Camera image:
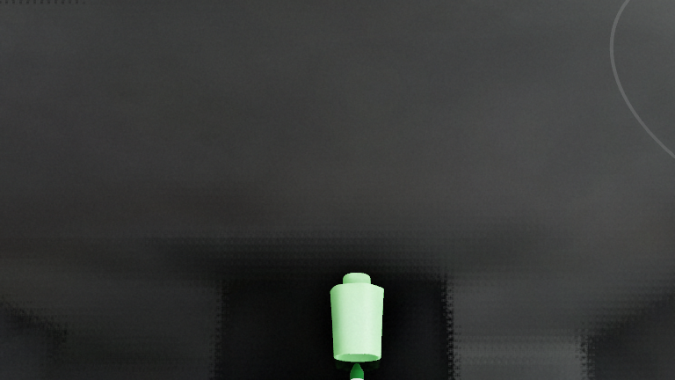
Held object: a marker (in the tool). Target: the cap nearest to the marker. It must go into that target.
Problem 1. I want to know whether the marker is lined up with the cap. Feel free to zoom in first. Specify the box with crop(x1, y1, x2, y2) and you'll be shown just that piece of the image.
crop(320, 280, 420, 380)
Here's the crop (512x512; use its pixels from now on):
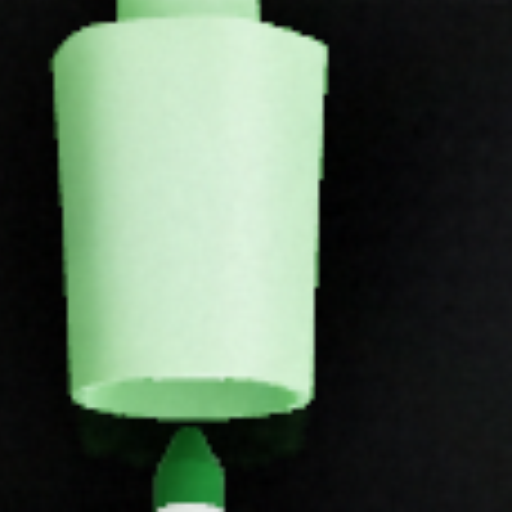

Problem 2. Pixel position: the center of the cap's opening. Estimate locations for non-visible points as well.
(191, 398)

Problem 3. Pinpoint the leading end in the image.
(188, 431)

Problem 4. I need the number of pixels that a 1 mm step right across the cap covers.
15.4

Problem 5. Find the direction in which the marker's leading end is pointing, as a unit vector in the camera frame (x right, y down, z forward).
[0.02, -0.70, 0.72]

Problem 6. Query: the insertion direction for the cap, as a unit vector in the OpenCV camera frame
[0.01, -0.88, 0.47]

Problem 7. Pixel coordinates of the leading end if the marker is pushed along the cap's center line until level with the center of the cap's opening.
(188, 397)

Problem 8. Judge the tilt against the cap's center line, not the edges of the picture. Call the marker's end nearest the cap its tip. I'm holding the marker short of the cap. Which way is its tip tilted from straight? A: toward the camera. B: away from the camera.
B

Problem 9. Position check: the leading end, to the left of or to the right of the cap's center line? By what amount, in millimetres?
0 mm

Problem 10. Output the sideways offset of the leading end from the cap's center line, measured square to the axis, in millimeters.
0 mm
